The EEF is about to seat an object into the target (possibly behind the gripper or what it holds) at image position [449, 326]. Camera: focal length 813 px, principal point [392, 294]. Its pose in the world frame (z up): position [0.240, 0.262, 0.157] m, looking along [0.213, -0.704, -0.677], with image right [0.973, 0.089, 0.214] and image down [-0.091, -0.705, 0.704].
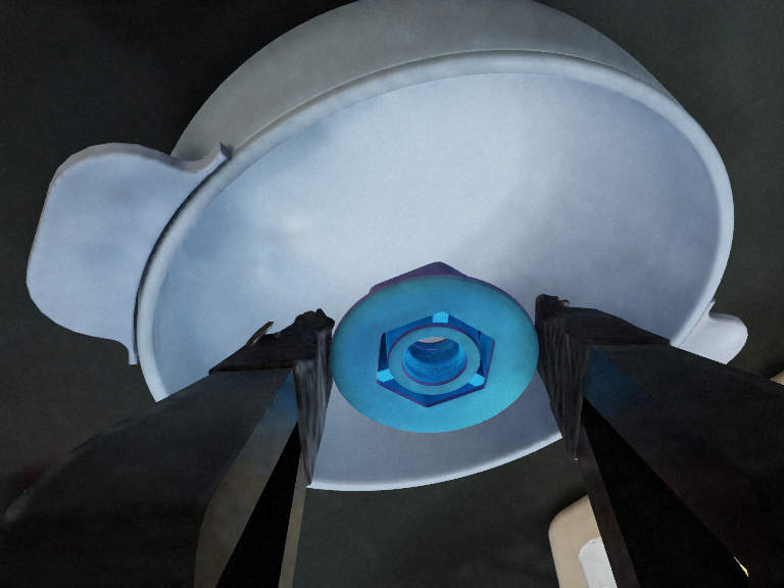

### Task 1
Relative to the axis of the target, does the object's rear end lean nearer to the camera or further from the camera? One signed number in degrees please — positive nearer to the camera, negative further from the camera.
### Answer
11
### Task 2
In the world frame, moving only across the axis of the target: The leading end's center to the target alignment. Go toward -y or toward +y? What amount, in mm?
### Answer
-y, 8.1 mm
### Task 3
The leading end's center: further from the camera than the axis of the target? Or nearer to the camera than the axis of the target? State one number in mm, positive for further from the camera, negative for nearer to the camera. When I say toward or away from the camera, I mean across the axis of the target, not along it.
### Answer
-9.8
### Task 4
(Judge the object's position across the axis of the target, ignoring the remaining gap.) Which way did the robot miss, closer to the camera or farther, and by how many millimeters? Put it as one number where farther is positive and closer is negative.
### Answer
-9.8 mm
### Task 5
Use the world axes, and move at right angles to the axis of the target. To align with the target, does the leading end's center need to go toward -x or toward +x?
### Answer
+x
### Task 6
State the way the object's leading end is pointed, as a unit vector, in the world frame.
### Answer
[0.20, -0.13, -0.97]
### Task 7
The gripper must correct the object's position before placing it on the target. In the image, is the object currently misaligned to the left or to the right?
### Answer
To the left
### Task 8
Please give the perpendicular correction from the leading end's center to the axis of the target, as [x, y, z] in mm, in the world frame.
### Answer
[6.3, -8.1, 0.0]
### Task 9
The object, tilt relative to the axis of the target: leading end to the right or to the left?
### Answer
Right
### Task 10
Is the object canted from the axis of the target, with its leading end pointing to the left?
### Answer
No
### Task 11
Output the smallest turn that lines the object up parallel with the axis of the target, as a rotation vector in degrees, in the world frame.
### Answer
[8, 11, 0]
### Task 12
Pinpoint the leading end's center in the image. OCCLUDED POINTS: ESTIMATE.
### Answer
[430, 318]
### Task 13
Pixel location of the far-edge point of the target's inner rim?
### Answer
[495, 461]
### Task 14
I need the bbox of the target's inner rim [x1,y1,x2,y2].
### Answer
[154, 73, 719, 482]
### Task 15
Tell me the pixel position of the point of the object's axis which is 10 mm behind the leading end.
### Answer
[433, 354]
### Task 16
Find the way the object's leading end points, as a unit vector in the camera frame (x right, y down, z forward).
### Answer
[-0.03, -0.61, 0.79]
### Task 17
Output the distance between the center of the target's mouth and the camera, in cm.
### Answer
16.3 cm
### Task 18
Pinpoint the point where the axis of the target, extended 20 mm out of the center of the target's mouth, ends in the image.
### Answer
[478, 405]
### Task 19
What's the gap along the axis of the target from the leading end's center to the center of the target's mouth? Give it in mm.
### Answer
4.8 mm
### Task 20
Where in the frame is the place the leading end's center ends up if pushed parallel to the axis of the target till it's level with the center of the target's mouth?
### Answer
[423, 300]
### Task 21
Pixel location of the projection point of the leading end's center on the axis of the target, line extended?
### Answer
[456, 343]
